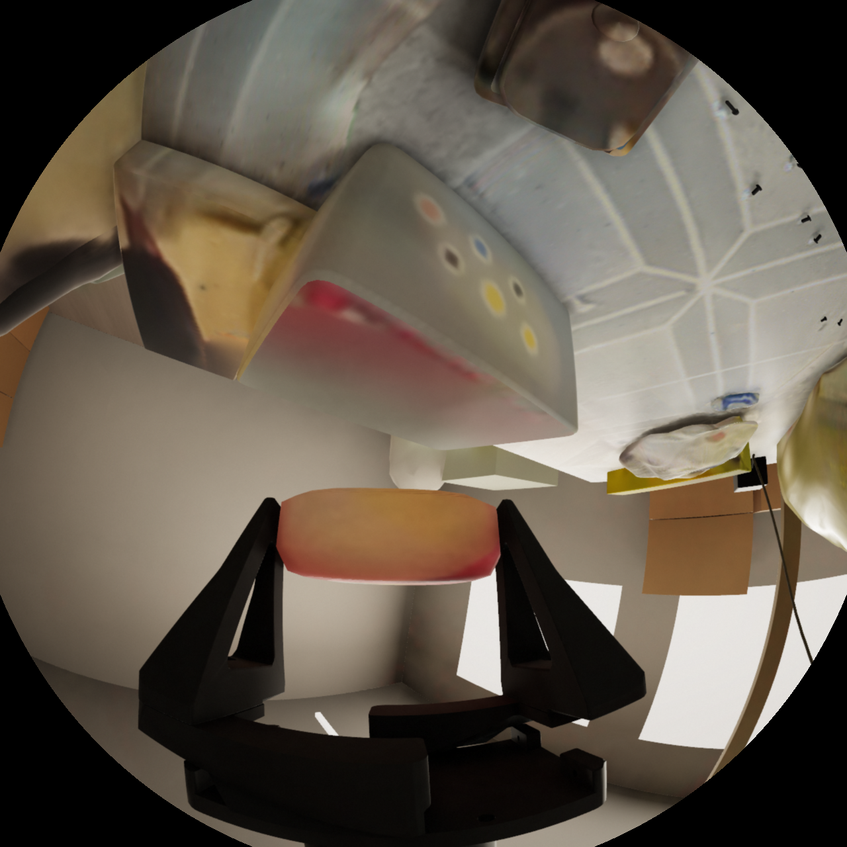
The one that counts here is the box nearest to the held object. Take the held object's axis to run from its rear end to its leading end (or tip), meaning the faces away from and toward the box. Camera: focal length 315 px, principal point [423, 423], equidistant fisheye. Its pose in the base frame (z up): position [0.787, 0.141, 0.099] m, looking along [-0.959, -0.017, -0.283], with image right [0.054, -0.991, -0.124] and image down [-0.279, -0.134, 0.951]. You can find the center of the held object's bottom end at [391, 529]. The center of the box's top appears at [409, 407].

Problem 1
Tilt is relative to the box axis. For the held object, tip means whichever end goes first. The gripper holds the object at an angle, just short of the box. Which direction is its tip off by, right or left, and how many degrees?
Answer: Left, 6.4 degrees
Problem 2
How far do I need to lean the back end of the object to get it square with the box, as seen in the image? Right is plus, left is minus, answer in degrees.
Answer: -6.4°
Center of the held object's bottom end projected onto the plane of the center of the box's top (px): [405, 427]
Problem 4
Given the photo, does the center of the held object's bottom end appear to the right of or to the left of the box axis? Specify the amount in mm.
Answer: 1 mm left
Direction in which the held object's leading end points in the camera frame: [-0.01, -0.87, 0.50]
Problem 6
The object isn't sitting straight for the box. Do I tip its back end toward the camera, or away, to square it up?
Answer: Away
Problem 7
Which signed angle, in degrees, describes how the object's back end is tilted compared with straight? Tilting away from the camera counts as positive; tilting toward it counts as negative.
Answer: -14.2°
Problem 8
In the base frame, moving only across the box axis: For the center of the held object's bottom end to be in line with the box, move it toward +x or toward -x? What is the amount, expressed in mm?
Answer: 34 mm +x
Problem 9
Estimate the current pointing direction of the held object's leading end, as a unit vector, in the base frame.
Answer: [-0.24, 0.12, -0.96]
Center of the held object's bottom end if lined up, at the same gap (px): [391, 534]
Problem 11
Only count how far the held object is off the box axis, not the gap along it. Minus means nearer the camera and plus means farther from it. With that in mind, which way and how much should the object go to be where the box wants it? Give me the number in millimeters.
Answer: -34 mm
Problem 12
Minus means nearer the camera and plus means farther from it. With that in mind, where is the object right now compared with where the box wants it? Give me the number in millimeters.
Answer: +34 mm
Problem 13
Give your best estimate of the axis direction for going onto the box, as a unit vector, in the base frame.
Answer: [0.00, 0.00, -1.00]
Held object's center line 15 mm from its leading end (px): [390, 558]
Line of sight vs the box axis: 71.1 deg
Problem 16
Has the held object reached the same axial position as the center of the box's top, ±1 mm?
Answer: No
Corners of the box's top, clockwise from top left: [309, 264], [582, 435], [440, 451], [233, 382]
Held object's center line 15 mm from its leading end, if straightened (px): [387, 557]
